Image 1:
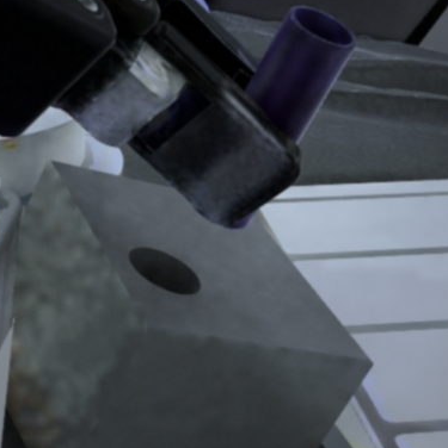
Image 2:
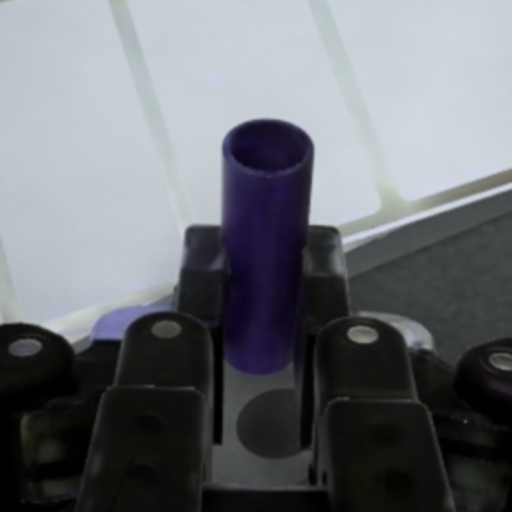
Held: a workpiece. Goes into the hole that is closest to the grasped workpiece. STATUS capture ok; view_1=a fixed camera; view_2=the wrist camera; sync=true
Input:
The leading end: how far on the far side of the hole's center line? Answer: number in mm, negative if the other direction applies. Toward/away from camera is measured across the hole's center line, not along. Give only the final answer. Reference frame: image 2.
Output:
4.1

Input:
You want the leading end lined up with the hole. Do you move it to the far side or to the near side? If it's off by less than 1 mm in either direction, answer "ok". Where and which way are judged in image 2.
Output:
Near side

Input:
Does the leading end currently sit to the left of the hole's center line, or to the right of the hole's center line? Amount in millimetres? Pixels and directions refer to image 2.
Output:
0.8 mm left

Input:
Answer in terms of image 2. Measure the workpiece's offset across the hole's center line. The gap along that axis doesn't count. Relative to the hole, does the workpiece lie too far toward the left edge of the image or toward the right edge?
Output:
It lies too far toward the left edge.

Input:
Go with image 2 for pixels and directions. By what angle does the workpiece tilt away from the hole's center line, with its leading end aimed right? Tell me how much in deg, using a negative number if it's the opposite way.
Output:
-10
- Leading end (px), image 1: [219, 206]
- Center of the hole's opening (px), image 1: [164, 270]
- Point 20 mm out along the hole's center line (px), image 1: [205, 193]
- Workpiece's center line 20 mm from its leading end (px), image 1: [262, 132]
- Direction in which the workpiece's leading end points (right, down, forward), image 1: [-0.37, 0.73, 0.57]
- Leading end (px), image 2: [258, 346]
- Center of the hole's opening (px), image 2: [279, 422]
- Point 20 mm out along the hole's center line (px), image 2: [265, 354]
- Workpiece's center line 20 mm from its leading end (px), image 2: [262, 266]
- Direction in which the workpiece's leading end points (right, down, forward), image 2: [-0.03, 0.64, 0.76]
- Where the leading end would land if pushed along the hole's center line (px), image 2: [272, 407]
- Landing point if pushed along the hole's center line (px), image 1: [182, 275]

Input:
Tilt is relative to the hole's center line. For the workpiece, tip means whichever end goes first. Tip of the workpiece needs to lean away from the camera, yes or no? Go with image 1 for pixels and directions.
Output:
No
